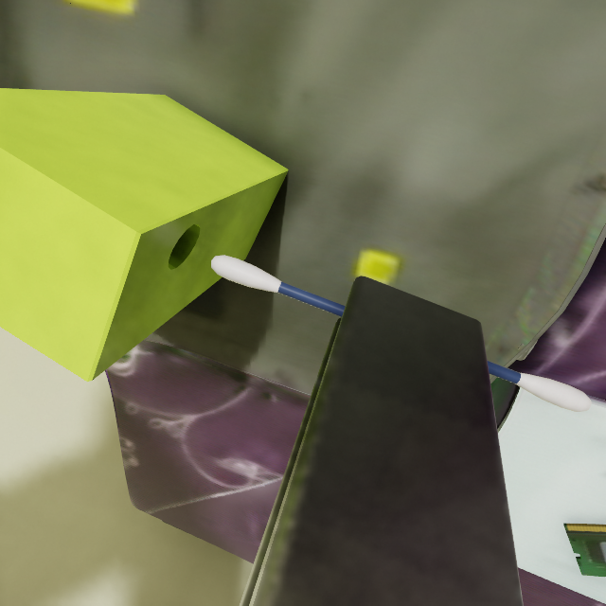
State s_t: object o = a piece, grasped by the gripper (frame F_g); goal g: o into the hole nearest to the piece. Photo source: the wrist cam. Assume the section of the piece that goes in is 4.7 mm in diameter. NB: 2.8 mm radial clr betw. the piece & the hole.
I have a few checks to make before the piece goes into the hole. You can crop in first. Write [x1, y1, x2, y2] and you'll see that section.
[110, 160, 360, 410]
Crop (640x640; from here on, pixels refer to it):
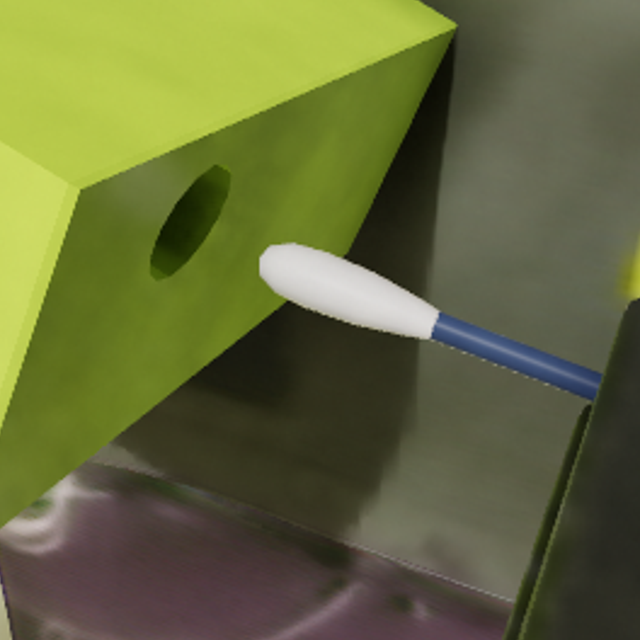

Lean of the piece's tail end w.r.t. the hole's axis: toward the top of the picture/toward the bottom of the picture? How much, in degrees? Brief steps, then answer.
Leading end at [259, 258]
20 mm back along its center line: [494, 348]
If it were straight, that would be at [473, 390]
The difference has a component of 46.7 px toward the top of the picture
At about 12.68 px/mm, that's 46.7 / 12.68 = 3.7 mm
Its tail end leans asin(3.7 / 20) = 11° that way, so its leading end points toward the bottom of the picture
=> 11° up

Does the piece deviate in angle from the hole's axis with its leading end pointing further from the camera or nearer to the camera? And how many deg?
1° further

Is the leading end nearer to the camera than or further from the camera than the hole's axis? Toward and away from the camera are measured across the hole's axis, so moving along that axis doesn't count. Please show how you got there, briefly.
Leading end at [259, 258], hole at [191, 222]
Gap along the axis ≈ 4.3 mm
Pushed straight in, it lands at [213, 229]
Its miss has a component of 22.0 px further from the camera
Scale that way ≈ 4.02 px/mm
Offset = 22.0 / 4.02 = 5.5 mm
=> Further
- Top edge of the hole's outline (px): [228, 164]
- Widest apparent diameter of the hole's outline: 135 px
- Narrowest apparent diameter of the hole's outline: 43 px
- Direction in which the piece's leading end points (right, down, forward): [-0.93, -0.36, 0.03]
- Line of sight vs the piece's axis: 75°
